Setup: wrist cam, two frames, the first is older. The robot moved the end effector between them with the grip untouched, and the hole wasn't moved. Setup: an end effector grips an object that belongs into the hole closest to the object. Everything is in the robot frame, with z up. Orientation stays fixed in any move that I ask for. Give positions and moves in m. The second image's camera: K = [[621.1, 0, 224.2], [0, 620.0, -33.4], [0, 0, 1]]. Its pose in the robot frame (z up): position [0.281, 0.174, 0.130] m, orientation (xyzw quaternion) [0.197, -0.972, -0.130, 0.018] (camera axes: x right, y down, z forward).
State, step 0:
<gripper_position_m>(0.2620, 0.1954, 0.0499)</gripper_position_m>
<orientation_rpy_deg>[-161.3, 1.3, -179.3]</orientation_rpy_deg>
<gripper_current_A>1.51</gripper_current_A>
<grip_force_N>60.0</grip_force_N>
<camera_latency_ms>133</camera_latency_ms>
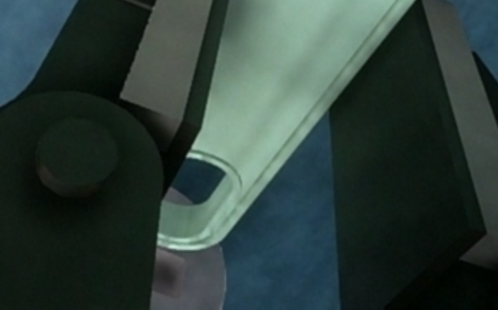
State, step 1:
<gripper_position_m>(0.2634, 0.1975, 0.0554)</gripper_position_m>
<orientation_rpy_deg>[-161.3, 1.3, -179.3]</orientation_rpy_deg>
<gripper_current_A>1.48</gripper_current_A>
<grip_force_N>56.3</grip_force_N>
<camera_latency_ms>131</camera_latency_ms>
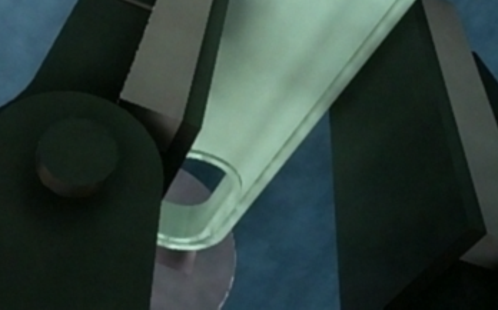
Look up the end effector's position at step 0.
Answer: (0.2620, 0.1954, 0.0499)
